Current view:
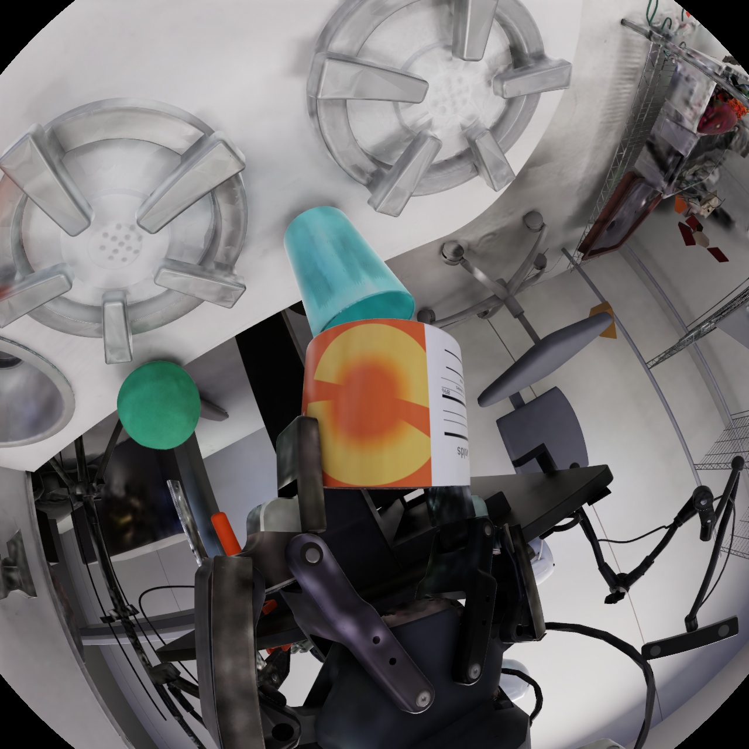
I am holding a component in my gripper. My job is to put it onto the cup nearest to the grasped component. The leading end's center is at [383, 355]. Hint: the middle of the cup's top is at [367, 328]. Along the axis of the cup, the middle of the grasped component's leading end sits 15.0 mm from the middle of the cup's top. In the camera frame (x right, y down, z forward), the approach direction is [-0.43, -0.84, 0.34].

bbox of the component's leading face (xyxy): [307, 316, 460, 381]
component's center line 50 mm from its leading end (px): [384, 475]
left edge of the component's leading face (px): [312, 362]
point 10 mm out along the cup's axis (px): [377, 346]
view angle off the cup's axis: 63 degrees
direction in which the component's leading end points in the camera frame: [0.00, -0.94, 0.35]
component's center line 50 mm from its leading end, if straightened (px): [439, 462]
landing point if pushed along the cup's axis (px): [368, 327]
